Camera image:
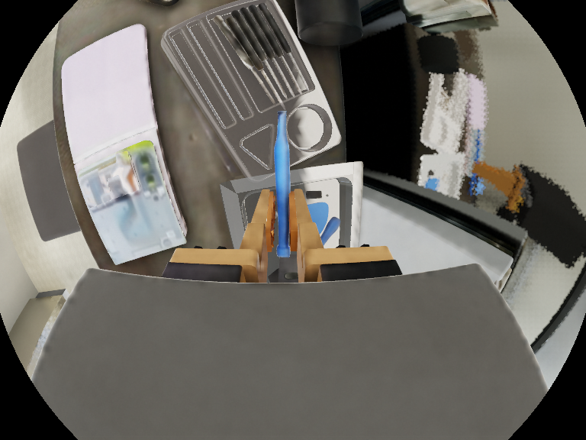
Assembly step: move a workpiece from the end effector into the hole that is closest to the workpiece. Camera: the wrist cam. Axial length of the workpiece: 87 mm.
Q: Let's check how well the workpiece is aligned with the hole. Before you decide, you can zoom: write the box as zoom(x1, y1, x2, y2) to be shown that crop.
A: zoom(260, 200, 360, 300)
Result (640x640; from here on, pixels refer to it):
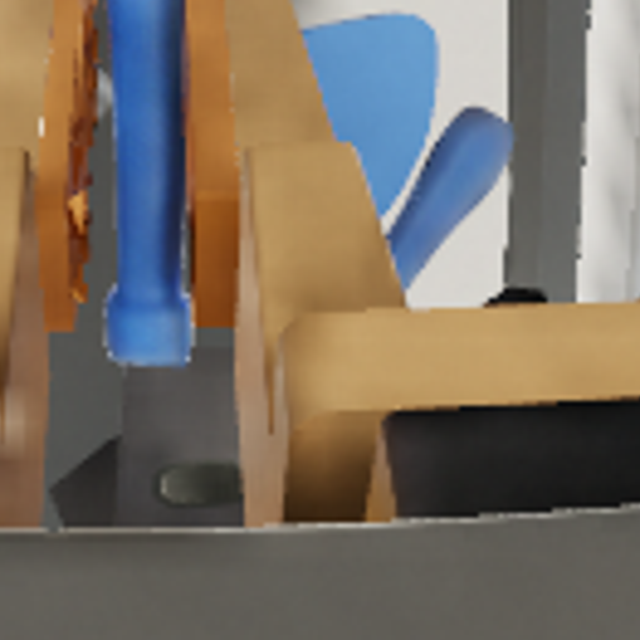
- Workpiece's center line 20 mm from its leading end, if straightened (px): (140, 216)
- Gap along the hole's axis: 20.4 mm
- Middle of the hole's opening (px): (203, 483)
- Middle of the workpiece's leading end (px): (149, 365)
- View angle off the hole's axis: 37°
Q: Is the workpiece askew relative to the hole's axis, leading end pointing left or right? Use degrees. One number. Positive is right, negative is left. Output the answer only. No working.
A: -1
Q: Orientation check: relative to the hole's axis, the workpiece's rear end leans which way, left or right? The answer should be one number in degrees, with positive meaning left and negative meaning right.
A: -1
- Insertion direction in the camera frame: [0.01, 0.79, 0.61]
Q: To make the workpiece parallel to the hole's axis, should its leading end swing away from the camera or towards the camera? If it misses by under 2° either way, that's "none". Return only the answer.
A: Away
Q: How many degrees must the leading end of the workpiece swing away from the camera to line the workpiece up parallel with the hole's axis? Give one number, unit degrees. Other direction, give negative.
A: 10
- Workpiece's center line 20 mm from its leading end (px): (145, 193)
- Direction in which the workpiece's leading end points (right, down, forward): [0.00, 0.88, 0.47]
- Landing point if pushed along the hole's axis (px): (157, 487)
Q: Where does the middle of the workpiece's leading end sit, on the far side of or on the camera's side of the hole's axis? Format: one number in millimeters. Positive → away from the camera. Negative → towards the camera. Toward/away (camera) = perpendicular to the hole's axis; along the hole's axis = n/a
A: -0.3
